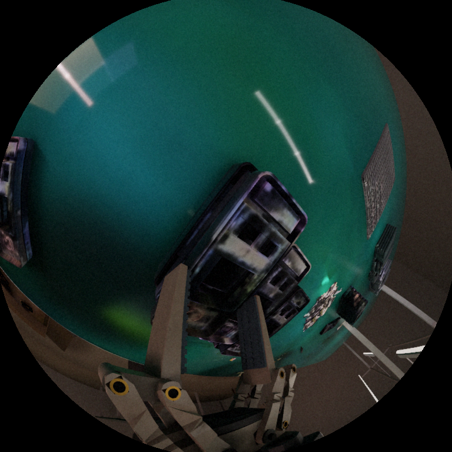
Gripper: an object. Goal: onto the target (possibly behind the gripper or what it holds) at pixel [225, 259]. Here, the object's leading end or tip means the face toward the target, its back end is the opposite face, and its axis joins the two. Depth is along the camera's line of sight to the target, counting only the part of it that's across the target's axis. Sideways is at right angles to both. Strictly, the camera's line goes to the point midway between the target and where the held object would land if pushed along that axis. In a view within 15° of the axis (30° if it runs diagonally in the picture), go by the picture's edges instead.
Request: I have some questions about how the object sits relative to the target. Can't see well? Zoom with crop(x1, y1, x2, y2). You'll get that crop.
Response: crop(110, 130, 360, 380)
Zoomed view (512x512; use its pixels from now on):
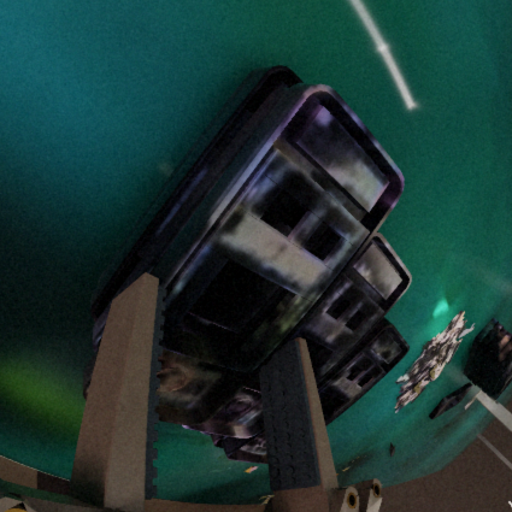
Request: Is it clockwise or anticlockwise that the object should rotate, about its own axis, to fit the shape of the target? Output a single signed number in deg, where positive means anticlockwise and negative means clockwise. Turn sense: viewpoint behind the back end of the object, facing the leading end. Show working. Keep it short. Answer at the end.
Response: Across its leading end, its midline runs from (140, 394) to (349, 129)
Matched to the target, that would run from (135, 393) to (352, 133)
So it's rolled about 2° anticlockwise
Final answer: -2
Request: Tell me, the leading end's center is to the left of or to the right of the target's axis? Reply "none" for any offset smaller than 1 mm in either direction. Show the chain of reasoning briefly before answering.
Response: Leading end at (234, 282), target at (235, 265)
Gap along the axis ≈ 12.3 mm
Pushed straight on, it lands at (223, 264)
Its miss has a component of 10.0 px to the left
Scale that way ≈ 2.67 px/mm
Offset = 10.0 / 2.67 = 3.7 mm
Final answer: Left
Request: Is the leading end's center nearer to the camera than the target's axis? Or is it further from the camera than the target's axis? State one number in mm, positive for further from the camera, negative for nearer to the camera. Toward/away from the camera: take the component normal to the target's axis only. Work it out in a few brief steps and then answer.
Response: Leading end at (234, 282), target at (235, 265)
Gap along the axis ≈ 12.3 mm
Pushed straight on, it lands at (223, 264)
Its miss has a component of 7.8 px nearer to the camera
Scale that way ≈ 2.13 px/mm
Offset = 7.8 / 2.13 = 3.7 mm
Final answer: -3.7
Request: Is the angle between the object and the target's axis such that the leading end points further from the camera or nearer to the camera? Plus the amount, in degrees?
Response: 0 deg
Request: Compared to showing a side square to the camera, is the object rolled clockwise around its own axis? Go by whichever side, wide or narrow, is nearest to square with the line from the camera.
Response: No
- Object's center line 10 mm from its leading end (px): (245, 299)
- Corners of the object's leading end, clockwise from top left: (297, 73), (387, 174), (193, 406), (77, 375)
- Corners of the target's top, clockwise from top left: (296, 78), (377, 173), (193, 388), (85, 352)
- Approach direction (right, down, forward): [-0.34, -0.33, 0.88]
